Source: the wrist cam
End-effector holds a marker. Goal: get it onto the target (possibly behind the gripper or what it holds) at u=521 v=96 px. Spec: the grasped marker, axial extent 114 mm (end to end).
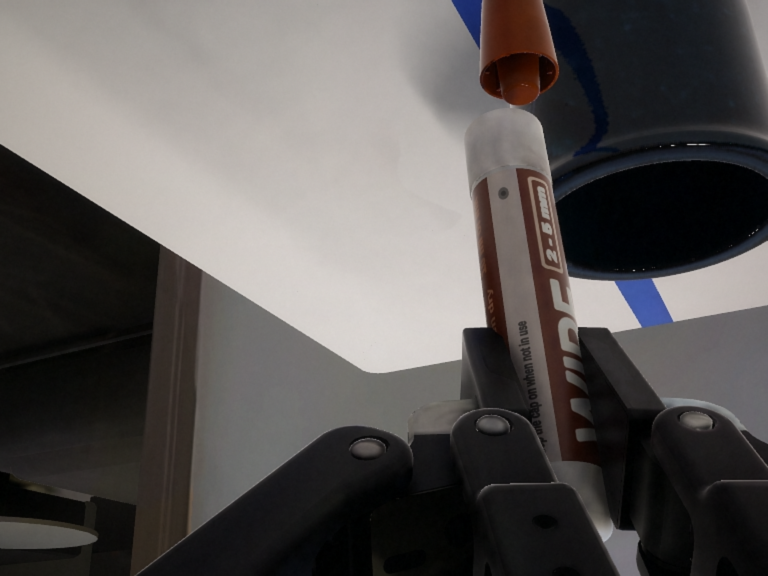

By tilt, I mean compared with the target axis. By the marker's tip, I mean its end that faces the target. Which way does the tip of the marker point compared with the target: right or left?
Left

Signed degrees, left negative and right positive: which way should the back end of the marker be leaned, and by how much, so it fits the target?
-3°

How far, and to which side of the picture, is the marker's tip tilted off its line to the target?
3° to the left

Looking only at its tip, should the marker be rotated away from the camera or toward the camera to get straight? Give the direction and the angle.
Toward the camera, 8°

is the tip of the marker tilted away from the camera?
yes

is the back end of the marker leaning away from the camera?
no

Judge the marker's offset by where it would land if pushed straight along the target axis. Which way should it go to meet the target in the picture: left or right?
Right

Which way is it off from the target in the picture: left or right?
Left

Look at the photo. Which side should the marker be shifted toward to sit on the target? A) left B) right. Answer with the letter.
B

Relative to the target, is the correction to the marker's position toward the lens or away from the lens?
Away from the lens
